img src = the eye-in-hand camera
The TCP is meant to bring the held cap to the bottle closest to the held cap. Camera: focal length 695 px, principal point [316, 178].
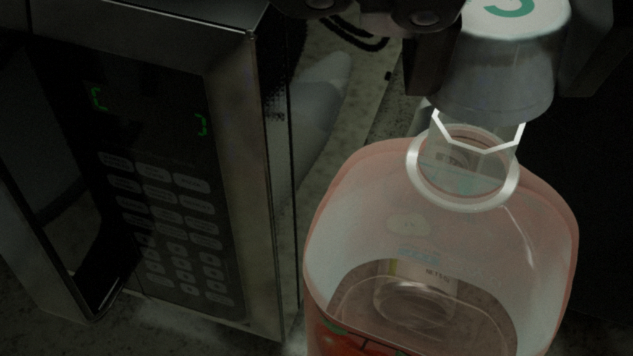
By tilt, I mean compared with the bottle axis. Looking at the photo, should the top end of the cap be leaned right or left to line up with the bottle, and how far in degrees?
Right, 5°
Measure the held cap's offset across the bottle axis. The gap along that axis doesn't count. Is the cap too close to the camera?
Yes.
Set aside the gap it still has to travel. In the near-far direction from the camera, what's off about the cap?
It's too near the camera.
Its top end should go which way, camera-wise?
Toward the camera.
